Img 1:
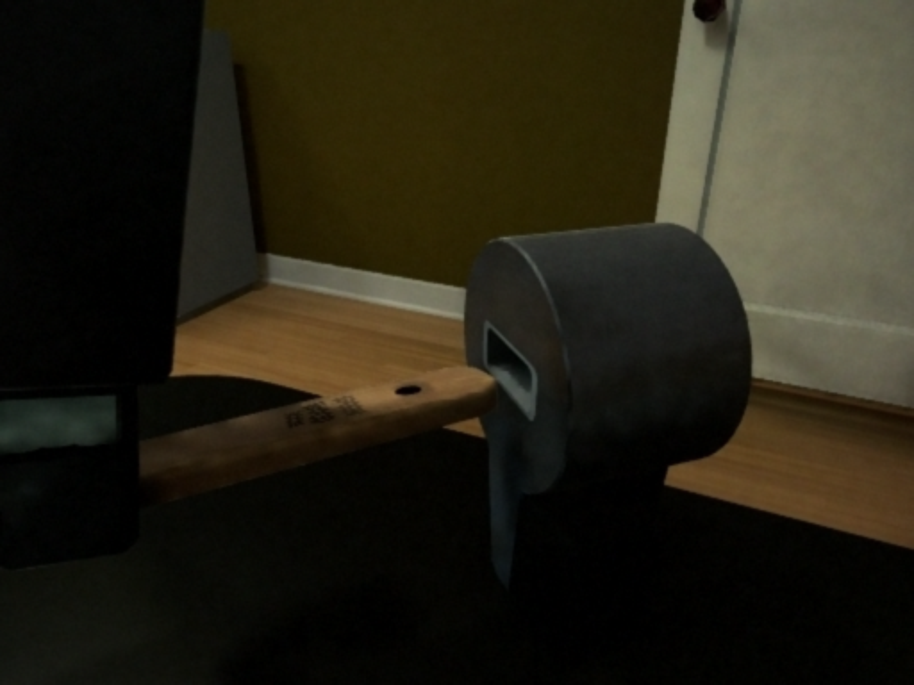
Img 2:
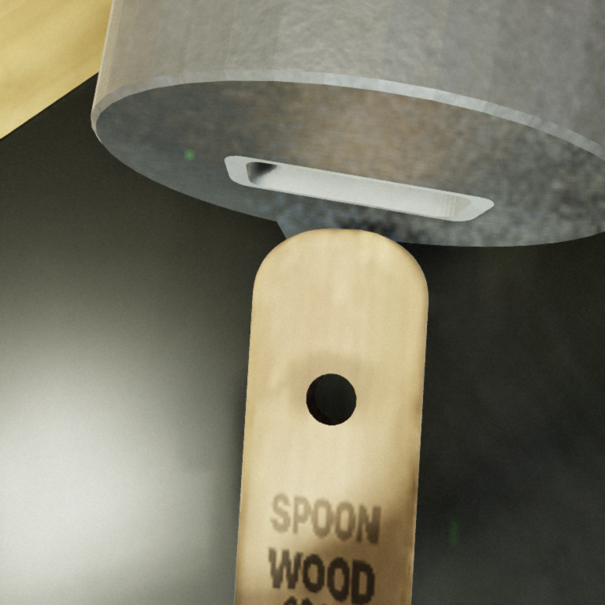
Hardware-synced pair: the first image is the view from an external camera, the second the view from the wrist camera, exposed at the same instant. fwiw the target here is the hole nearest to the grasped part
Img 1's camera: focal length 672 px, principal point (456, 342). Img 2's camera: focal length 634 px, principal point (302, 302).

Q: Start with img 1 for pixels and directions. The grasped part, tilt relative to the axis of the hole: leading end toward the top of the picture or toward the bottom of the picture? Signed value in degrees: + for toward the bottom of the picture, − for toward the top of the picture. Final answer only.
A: -3
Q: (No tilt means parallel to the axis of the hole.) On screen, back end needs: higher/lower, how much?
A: Higher, 3°
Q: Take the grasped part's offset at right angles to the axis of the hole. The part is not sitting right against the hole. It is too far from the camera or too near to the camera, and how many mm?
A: Too far from the camera, by 2.3 mm.
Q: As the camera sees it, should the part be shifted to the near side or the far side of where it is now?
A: the near side
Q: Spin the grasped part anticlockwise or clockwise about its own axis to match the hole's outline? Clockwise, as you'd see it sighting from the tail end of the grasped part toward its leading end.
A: Clockwise
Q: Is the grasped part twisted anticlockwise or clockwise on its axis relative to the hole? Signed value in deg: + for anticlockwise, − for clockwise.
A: 12
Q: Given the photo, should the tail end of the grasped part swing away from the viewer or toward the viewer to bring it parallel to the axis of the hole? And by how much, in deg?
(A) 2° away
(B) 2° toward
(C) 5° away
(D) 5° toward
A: C
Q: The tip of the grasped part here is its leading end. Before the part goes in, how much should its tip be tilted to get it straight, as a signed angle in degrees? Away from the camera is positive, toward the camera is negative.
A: -5°
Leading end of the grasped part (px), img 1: (490, 384)
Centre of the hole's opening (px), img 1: (507, 367)
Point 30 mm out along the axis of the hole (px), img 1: (386, 387)
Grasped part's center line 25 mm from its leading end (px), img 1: (393, 407)
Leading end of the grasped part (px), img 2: (343, 231)
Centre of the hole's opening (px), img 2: (355, 191)
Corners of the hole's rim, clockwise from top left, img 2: (244, 159), (477, 199), (449, 218), (249, 184)
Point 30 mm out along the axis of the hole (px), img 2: (315, 438)
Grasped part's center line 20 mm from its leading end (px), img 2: (334, 389)
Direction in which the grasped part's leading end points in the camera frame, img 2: [0.06, -1.00, 0.05]
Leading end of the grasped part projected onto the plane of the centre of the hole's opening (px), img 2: (349, 198)
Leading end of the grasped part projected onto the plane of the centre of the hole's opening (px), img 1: (506, 381)
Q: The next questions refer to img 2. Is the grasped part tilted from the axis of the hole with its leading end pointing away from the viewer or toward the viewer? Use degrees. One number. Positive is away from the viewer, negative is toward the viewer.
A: -1
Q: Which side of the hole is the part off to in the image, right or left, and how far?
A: Left, 0.6 mm
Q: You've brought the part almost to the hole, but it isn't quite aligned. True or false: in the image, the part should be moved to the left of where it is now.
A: False
